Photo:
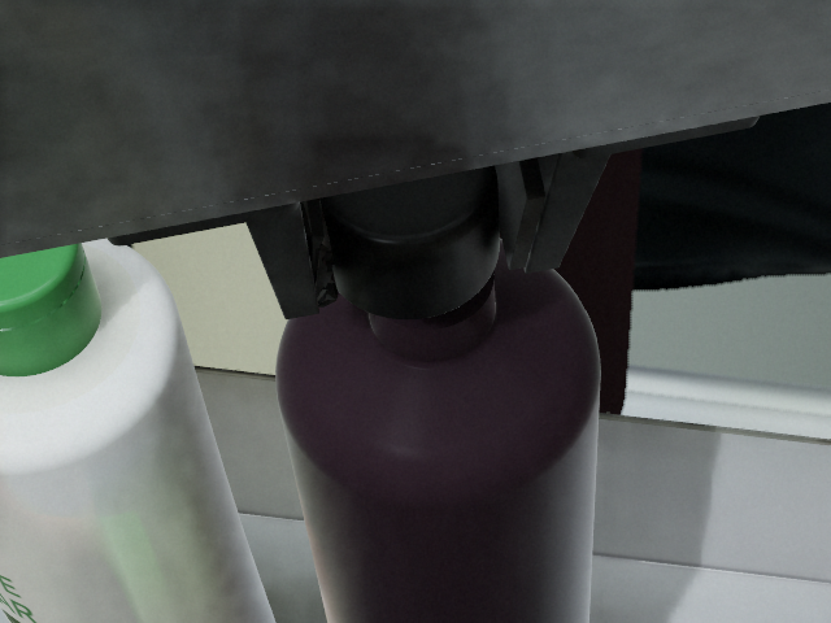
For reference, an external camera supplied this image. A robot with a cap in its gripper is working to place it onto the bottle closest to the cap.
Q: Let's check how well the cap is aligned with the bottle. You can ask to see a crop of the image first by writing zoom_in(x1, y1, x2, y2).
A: zoom_in(270, 130, 600, 460)
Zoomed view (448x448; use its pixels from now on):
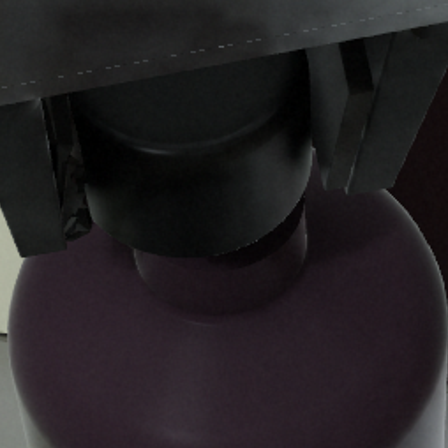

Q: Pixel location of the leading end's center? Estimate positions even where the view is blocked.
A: [191, 159]

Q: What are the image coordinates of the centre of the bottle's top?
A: [216, 199]

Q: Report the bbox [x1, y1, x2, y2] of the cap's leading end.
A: [71, 63, 312, 260]

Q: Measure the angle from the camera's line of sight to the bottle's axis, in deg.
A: 37

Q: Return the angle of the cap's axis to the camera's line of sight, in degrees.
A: 36

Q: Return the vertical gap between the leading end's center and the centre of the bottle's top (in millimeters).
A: 16

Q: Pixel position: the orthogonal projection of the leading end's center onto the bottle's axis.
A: [210, 131]

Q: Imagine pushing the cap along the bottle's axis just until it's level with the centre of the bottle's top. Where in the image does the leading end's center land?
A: [198, 226]

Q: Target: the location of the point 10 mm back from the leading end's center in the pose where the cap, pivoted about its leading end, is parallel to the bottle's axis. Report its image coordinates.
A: [186, 114]

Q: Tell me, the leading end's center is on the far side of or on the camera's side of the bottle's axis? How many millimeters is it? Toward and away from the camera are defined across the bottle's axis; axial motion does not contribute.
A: 5 mm to the camera's side

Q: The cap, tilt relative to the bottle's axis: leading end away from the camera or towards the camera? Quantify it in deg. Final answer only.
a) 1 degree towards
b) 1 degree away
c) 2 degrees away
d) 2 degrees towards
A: c

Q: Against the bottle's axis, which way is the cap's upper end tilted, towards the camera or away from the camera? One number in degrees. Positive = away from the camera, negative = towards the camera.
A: -2

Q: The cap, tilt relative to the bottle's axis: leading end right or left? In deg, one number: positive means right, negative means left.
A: 0
